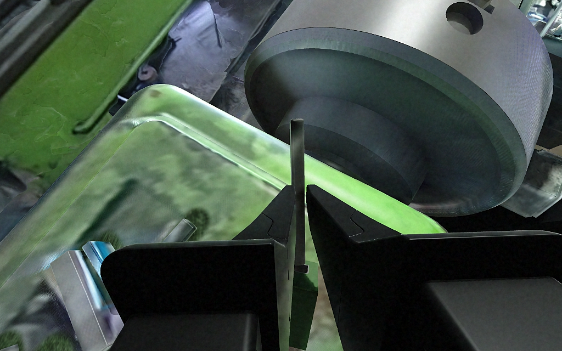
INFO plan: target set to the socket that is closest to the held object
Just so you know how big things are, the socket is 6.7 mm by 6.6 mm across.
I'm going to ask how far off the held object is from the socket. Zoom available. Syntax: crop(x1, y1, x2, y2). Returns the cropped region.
crop(240, 200, 340, 300)
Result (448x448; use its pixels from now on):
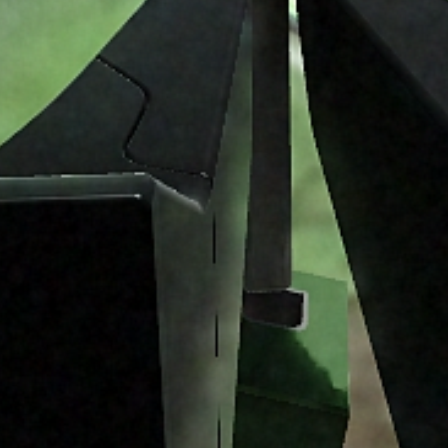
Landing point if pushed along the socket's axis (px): [264, 284]
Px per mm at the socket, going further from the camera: 5.3
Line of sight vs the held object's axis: 55°
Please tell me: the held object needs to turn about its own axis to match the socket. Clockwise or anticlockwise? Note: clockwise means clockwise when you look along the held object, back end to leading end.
Clockwise
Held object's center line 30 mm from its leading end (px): [260, 41]
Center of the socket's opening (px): [273, 304]
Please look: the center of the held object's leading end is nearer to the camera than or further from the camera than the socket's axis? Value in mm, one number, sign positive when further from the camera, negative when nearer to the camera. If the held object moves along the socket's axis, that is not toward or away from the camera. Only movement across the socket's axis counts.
+3
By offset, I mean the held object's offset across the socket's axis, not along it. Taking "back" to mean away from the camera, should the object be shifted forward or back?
forward
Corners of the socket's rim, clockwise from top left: [247, 281], [303, 294], [301, 329], [242, 316]
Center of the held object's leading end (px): [265, 280]
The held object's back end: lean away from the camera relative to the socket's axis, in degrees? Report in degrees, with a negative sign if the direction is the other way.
-2
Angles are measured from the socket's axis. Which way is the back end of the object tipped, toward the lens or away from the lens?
Toward the lens
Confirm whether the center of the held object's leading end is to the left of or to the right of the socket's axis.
Left
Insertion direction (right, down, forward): [-0.14, 0.96, 0.23]
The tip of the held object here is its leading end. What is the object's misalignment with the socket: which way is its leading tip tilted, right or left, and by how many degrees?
Right, 10 degrees
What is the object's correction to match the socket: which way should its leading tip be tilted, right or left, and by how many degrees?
Left, 10 degrees
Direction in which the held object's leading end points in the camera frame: [0.03, 0.97, 0.24]
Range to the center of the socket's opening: 12.6 cm
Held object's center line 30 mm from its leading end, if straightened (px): [308, 42]
